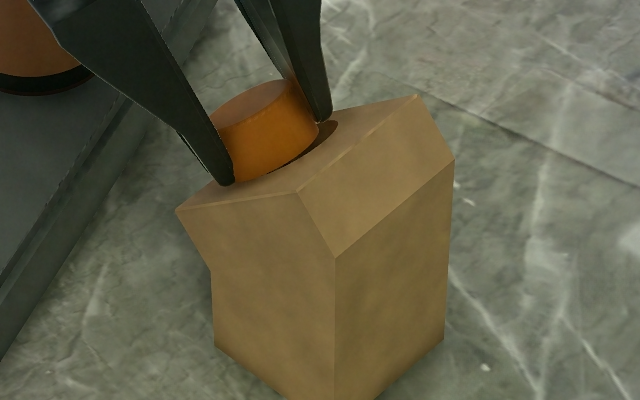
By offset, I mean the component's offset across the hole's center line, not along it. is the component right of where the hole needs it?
no
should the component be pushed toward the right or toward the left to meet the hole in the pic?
toward the right
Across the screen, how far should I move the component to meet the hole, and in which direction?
5 mm to the right
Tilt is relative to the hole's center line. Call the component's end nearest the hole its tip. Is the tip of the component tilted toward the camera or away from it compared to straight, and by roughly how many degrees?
Away from the camera, 4°
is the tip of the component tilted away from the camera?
yes
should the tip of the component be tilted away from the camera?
no
